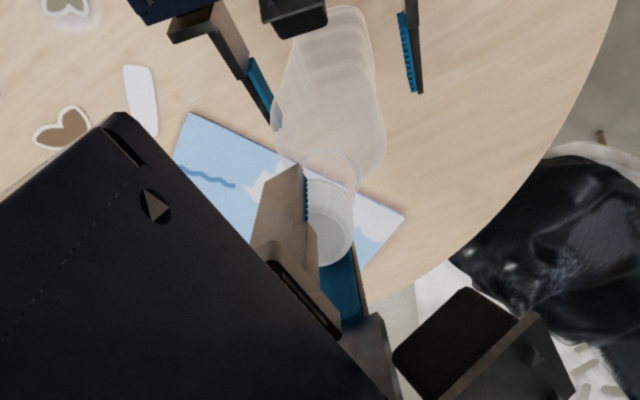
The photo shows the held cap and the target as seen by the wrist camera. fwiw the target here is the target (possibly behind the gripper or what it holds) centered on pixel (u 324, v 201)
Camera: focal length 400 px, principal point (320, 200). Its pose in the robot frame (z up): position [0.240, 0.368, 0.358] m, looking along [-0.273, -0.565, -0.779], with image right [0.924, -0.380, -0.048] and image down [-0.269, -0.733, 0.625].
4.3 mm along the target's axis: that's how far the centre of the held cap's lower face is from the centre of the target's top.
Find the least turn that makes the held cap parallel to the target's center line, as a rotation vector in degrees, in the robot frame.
[5, -2, 0]

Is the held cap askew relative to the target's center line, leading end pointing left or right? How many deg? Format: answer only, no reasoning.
0°

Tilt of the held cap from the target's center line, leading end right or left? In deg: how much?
0°

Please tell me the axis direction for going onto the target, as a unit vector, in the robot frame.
[0.00, 0.00, -1.00]

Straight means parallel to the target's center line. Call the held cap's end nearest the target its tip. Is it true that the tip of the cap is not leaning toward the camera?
Yes

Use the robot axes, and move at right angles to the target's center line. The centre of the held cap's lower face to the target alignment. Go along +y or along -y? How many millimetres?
-y, 1.3 mm

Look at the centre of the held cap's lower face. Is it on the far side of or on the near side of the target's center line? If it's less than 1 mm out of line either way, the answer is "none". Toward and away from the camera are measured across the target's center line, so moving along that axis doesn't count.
none

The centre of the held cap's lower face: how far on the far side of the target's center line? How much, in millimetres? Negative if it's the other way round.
0.4
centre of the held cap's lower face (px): (315, 207)
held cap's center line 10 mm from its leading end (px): (313, 221)
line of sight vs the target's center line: 39°
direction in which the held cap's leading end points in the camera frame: [0.05, -0.55, 0.83]
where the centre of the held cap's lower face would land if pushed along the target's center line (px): (315, 201)
